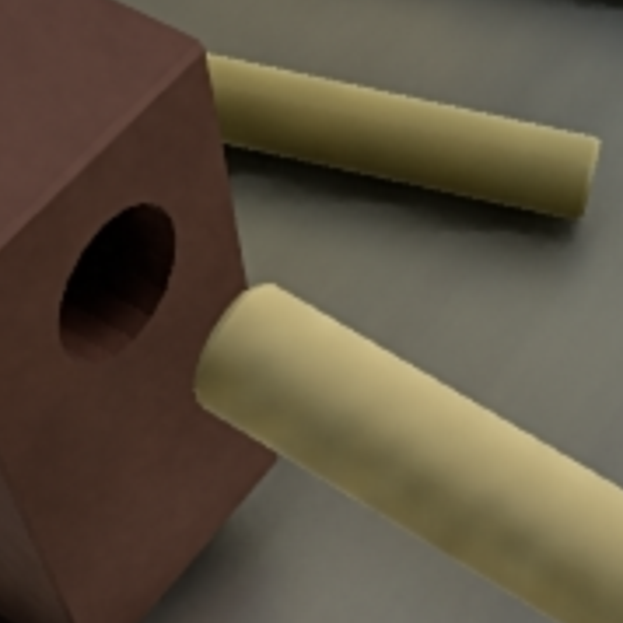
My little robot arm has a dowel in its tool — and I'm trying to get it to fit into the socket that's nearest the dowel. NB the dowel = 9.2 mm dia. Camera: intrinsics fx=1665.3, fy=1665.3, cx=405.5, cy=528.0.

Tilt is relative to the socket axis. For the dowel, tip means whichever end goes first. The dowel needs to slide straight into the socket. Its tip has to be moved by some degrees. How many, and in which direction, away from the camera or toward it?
8 degrees, away from the camera.
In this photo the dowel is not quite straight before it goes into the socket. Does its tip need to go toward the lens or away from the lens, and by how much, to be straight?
Away from the lens, 8°
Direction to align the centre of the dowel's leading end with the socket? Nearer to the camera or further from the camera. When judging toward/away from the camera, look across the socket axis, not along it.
Nearer
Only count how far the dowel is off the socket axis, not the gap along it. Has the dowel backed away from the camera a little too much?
Yes
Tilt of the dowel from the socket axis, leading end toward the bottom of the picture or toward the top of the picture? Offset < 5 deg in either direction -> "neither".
neither
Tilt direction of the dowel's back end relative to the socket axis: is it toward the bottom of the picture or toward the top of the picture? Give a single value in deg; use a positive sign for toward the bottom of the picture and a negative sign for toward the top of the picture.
2
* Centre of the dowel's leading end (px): (230, 341)
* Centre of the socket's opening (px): (119, 285)
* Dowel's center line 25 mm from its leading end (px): (560, 538)
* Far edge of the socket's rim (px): (158, 306)
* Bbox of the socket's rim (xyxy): [58, 203, 175, 364]
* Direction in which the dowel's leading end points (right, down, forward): [-0.84, -0.51, 0.18]
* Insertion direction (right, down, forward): [-0.82, -0.47, 0.31]
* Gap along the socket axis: 8 mm
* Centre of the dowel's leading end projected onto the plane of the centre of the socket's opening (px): (131, 286)
